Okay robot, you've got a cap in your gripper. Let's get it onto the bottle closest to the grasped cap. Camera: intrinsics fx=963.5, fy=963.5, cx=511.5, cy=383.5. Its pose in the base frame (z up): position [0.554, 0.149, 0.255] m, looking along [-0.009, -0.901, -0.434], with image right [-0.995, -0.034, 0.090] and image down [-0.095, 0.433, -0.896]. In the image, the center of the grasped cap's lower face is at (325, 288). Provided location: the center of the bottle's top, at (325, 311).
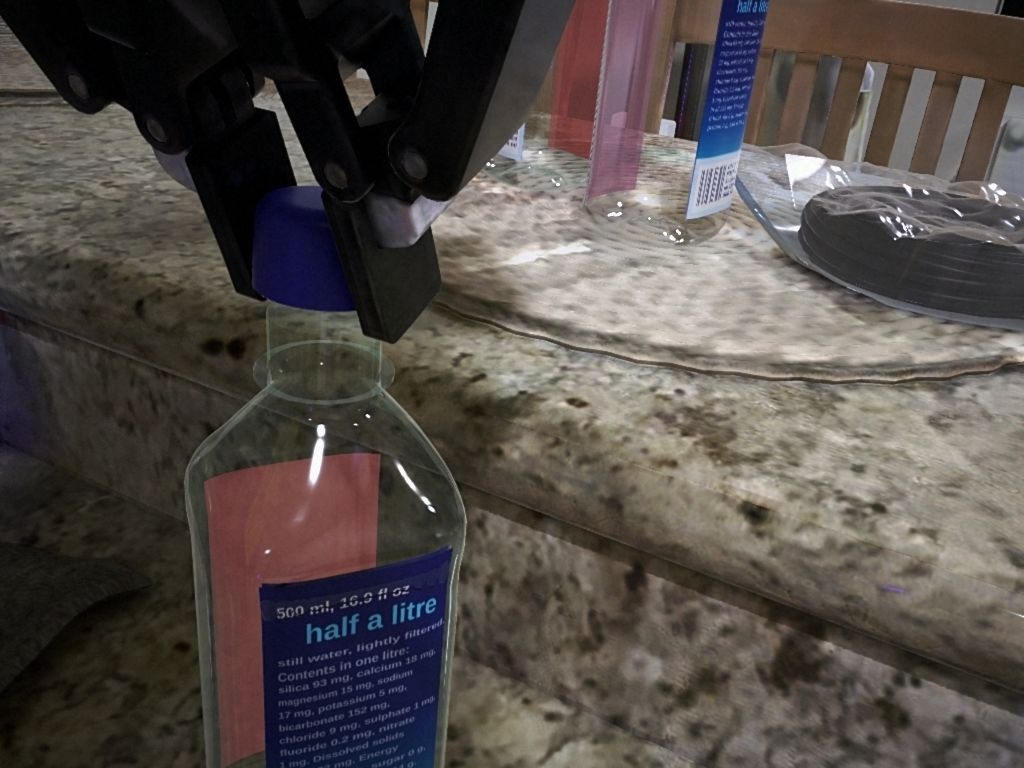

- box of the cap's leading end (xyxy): [252, 267, 397, 312]
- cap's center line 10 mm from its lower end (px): (327, 244)
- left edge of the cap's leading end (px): (252, 283)
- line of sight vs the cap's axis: 72 deg
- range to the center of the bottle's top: 21.8 cm
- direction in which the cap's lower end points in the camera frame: [-0.12, 0.91, 0.39]
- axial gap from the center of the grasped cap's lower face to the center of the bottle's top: 5.4 mm
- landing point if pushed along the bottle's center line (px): (325, 311)
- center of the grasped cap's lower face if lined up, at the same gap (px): (325, 288)
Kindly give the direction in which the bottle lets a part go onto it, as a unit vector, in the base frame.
[0.00, 0.00, -1.00]
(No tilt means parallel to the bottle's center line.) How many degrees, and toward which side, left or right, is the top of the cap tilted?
2 degrees, right
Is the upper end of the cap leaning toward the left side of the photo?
No
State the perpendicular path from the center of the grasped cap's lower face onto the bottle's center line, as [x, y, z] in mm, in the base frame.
[0.0, 0.3, 0.0]
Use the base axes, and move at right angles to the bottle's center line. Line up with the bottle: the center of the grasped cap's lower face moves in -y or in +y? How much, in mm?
+y, 0.3 mm
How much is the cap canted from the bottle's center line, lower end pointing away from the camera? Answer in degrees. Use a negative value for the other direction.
-3
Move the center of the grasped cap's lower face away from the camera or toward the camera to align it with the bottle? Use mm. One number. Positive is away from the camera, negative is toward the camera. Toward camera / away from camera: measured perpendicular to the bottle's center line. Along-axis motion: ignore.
-0.3
